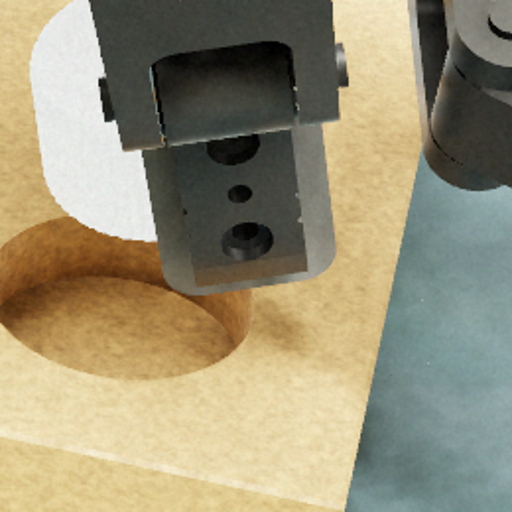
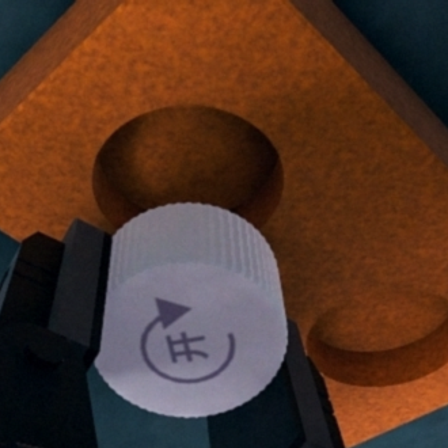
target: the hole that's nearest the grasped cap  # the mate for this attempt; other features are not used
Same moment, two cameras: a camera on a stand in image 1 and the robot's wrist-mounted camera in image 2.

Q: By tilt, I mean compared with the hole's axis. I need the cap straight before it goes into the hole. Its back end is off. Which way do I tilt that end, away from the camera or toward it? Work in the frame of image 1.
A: Away from the camera.
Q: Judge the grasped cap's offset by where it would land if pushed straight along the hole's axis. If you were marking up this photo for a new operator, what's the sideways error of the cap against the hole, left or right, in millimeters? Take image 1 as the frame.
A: Right, 3 mm
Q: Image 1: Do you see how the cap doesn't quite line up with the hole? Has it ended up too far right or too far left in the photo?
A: It's ended up too far right.
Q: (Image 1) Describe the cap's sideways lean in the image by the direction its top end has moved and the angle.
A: Left, 11°
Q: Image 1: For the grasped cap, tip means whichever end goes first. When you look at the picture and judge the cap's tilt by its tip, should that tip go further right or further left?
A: The tip should go further left.
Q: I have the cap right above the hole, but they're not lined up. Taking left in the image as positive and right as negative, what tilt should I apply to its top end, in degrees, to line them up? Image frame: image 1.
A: -11°
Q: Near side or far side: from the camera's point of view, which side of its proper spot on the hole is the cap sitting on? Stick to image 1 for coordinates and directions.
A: Far side
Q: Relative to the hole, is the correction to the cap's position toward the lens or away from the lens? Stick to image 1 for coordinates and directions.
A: Toward the lens
